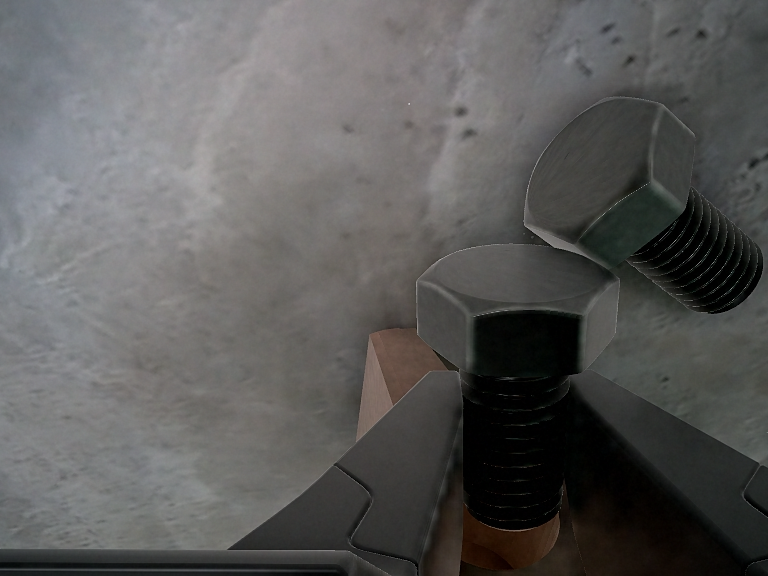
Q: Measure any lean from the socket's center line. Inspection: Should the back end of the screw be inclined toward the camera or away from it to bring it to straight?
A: The back end should be inclined 11° toward the camera.
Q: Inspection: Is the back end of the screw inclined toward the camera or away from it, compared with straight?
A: The back end is inclined 11° away from the camera.
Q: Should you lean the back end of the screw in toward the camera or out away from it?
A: toward
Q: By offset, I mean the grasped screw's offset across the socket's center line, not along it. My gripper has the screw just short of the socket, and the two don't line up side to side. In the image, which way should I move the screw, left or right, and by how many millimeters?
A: Left, 3 mm
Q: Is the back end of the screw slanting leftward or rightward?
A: It slants leftward.
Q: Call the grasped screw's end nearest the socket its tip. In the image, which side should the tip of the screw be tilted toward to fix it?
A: Left
